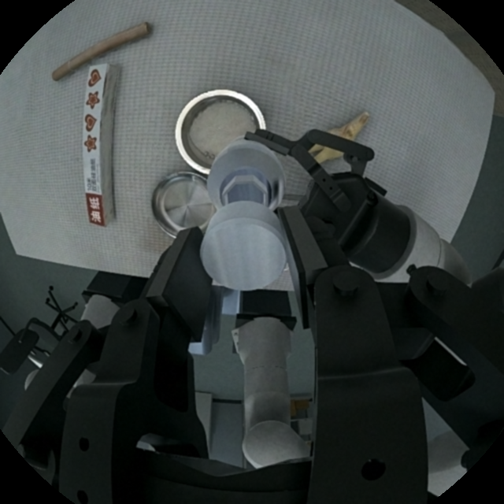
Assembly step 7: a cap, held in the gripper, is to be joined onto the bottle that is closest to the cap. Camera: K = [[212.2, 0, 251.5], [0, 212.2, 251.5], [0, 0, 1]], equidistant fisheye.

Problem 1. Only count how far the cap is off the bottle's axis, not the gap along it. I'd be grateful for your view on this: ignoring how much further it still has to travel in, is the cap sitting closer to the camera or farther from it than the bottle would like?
farther
